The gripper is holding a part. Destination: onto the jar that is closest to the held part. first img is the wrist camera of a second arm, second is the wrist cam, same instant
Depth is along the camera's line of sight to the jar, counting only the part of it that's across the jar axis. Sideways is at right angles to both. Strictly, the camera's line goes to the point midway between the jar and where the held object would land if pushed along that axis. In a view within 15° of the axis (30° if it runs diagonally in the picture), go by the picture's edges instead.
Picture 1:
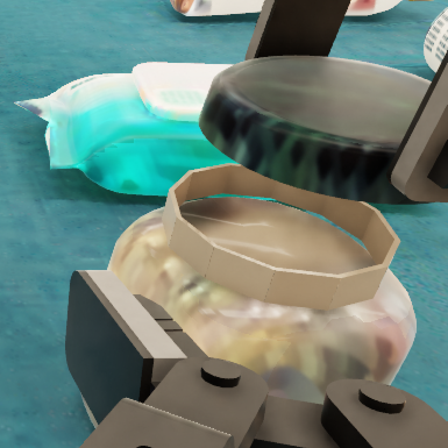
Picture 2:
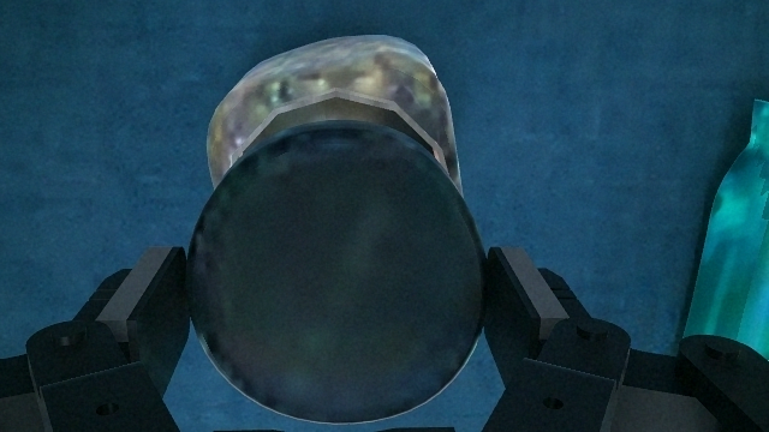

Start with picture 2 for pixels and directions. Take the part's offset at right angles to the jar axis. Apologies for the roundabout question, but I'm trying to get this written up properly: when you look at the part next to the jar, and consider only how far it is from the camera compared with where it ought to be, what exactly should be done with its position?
Move it closer to the camera
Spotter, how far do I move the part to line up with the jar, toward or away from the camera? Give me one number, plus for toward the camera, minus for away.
+6.7 mm
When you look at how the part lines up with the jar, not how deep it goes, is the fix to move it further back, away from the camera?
No
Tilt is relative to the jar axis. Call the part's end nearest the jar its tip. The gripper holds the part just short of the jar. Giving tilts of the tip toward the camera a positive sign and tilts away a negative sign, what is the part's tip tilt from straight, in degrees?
+1.9°
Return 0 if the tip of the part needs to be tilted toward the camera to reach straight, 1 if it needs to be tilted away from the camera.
1
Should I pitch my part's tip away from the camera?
Yes.
